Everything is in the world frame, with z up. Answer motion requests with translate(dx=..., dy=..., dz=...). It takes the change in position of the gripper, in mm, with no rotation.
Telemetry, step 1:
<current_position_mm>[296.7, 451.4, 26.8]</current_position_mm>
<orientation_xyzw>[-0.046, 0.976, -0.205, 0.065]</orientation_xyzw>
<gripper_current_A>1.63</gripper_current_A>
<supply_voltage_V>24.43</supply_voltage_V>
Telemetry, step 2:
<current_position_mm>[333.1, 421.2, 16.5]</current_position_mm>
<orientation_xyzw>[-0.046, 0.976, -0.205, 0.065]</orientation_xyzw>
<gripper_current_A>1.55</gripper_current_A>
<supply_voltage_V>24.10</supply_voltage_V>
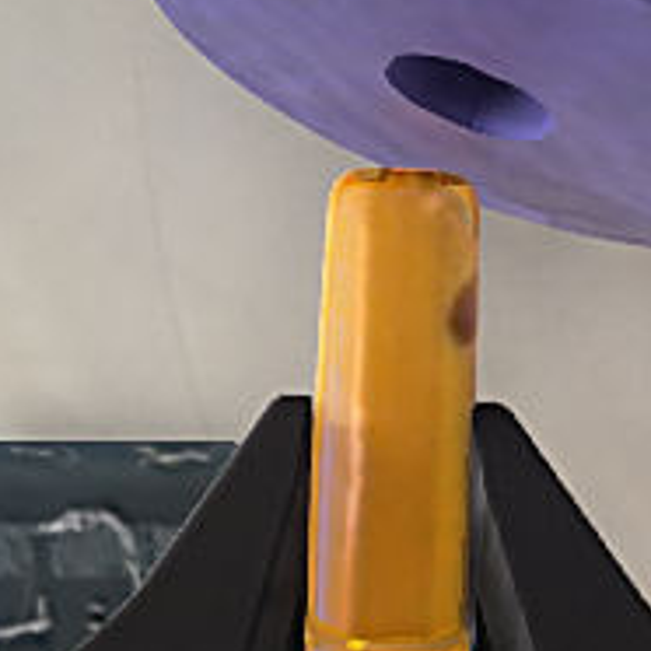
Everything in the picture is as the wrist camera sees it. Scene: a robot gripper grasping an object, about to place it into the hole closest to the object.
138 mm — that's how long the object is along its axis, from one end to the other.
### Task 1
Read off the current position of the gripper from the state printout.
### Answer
[333.1, 421.2, 16.5]
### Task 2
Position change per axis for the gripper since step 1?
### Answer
[36.4, -30.2, -10.3]
